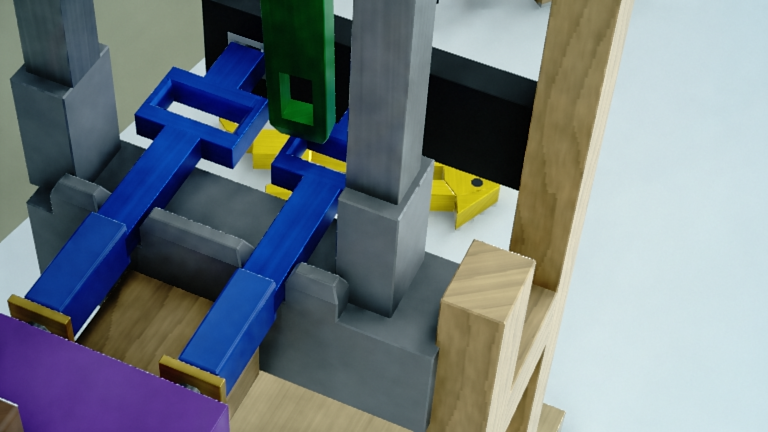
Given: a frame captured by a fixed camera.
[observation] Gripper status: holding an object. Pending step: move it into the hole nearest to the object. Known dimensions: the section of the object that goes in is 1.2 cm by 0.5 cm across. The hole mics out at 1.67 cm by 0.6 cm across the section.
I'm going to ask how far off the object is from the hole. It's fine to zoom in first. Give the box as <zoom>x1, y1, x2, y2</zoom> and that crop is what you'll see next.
<zoom>140, 0, 460, 320</zoom>
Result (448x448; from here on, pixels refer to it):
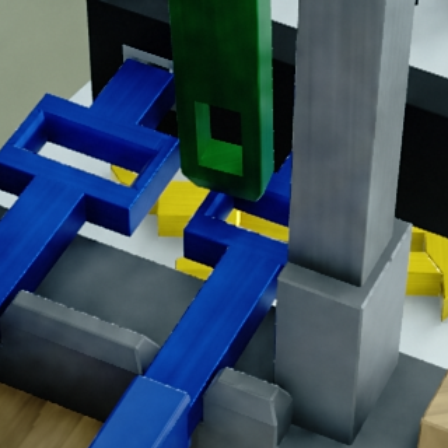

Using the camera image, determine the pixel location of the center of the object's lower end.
(228, 189)

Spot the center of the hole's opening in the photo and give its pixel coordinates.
(278, 217)

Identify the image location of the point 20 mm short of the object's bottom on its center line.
(223, 93)

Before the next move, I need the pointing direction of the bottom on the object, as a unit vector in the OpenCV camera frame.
[-0.02, 0.59, 0.81]

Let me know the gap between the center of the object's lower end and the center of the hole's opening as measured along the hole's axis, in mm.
1.7

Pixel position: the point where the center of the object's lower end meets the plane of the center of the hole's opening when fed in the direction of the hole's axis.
(228, 198)

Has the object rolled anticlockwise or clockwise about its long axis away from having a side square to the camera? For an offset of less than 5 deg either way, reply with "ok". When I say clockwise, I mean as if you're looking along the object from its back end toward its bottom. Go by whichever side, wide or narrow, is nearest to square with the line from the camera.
clockwise

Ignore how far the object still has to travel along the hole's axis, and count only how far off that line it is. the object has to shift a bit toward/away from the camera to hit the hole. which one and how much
toward, 3.5 mm

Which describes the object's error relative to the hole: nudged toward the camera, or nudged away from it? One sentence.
It's nudged away from the camera.

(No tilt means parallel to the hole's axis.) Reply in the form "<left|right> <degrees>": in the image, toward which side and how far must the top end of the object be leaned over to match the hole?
right 2

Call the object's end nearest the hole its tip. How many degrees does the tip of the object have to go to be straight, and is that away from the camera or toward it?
5°, toward the camera

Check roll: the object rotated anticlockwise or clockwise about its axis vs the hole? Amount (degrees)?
6 deg anticlockwise

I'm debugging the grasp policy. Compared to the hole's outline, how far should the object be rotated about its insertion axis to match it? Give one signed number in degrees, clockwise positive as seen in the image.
6°

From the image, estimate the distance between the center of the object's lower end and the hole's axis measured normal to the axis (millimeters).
7.9
